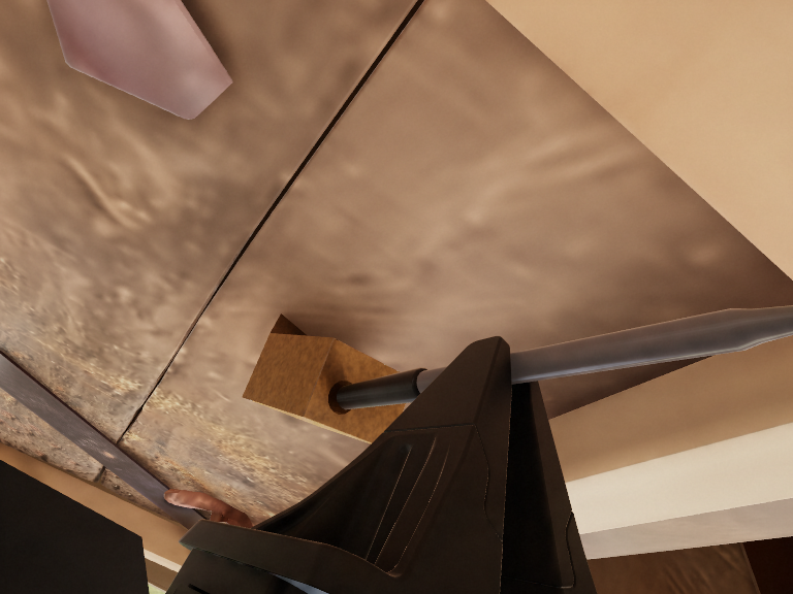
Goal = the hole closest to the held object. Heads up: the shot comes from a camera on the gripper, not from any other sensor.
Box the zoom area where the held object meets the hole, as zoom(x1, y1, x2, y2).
zoom(310, 350, 420, 460)
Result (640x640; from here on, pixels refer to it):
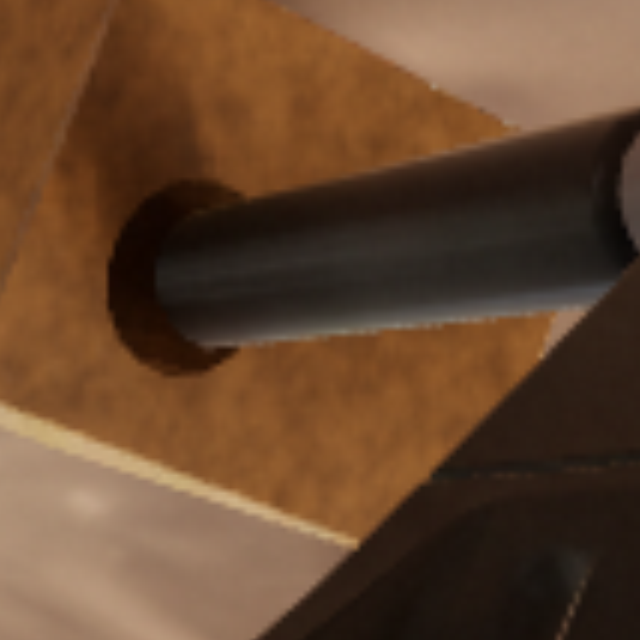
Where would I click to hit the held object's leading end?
[199, 280]
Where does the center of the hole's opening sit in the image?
[190, 276]
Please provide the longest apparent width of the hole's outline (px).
200 px
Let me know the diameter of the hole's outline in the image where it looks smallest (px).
160 px
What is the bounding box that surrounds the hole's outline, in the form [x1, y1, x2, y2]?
[106, 178, 271, 375]
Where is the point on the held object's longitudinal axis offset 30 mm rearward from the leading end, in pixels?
[507, 227]
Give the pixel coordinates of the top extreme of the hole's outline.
[215, 179]
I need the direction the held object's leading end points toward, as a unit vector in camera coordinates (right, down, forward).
[-0.63, 0.24, 0.74]
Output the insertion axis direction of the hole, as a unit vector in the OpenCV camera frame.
[-0.63, 0.02, 0.77]
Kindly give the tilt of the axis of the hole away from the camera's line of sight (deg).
35 degrees
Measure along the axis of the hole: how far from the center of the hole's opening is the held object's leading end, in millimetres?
2 mm
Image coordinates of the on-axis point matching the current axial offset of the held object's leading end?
[205, 280]
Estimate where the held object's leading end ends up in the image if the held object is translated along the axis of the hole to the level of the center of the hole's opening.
[184, 277]
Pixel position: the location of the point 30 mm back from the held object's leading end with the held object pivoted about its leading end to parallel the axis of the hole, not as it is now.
[511, 354]
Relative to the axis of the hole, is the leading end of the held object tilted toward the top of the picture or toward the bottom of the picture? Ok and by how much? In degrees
down, 12 degrees
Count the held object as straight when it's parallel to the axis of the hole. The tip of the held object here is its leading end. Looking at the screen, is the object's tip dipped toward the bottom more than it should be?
Yes
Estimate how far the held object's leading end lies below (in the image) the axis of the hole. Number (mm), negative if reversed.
0
